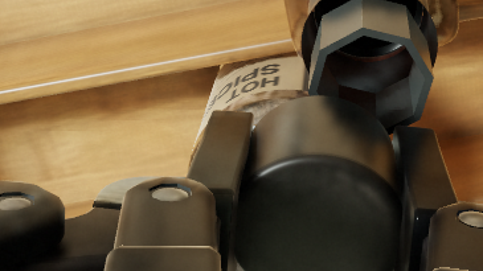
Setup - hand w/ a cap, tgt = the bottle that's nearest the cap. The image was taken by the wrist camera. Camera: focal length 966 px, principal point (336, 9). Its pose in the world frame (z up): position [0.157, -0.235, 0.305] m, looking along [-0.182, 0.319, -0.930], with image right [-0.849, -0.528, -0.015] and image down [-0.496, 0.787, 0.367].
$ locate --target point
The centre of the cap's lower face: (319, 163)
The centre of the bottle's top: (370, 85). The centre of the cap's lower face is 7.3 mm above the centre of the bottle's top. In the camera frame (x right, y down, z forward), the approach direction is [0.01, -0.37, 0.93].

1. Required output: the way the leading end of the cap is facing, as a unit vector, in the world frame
[0.02, 0.00, -1.00]
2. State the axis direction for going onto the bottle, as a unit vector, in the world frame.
[0.00, 0.00, -1.00]
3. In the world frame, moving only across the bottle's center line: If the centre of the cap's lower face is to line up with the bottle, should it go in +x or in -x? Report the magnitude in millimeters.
1.4 mm -x
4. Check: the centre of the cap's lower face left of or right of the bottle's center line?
Left
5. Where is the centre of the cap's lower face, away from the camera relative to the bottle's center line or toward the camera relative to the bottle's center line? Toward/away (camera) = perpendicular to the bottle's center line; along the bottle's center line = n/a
Away
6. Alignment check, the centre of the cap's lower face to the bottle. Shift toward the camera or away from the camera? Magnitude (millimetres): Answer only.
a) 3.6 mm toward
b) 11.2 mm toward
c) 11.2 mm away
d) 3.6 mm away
b
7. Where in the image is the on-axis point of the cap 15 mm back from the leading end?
(318, 213)
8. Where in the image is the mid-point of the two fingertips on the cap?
(318, 172)
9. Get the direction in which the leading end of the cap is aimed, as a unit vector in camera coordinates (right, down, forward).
[0.00, -0.38, 0.93]
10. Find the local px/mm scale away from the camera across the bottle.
5.2
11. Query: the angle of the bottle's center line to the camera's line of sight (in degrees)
26.1
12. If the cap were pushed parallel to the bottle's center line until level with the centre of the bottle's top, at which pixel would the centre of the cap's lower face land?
(321, 142)
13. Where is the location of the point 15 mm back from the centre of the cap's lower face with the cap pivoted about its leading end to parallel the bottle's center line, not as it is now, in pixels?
(316, 213)
